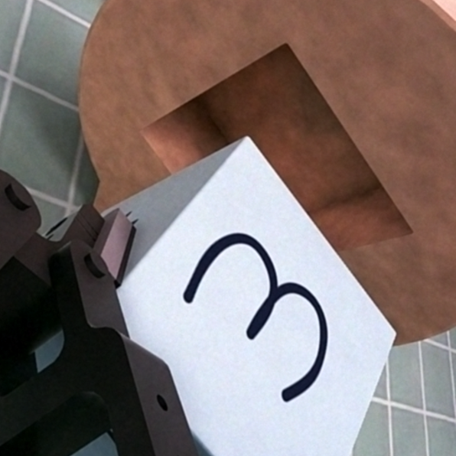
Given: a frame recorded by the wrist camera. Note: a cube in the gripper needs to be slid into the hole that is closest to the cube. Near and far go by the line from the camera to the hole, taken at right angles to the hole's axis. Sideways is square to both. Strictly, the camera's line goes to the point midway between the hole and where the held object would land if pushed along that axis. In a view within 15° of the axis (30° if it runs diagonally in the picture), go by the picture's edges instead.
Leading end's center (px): (234, 265)
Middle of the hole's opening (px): (263, 177)
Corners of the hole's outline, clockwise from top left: (139, 130), (286, 41), (414, 233), (246, 274)
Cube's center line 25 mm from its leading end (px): (194, 323)
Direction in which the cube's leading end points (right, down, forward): [0.52, -0.56, 0.64]
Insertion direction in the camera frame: [0.53, -0.55, 0.65]
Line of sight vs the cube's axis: 51.4°
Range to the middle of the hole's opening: 20.5 cm
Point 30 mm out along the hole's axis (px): (221, 231)
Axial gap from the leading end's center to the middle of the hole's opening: 32.2 mm
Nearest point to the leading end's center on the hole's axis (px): (218, 235)
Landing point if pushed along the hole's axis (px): (277, 204)
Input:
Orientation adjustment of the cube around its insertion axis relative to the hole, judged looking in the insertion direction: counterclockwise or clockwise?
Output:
clockwise
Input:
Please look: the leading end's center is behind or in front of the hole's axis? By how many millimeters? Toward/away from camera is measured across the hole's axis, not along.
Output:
Behind, 6.5 mm
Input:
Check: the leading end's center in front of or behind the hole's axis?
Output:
Behind
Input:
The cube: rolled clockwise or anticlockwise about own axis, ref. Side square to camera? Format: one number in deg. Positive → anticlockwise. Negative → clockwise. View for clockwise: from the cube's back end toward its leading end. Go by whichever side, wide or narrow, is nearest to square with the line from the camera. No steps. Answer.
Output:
-25.8
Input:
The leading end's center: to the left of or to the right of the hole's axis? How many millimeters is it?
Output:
Right, 9.2 mm
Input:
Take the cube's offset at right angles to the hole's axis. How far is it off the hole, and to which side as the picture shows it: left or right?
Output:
9.2 mm to the right
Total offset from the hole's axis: 11.2 mm
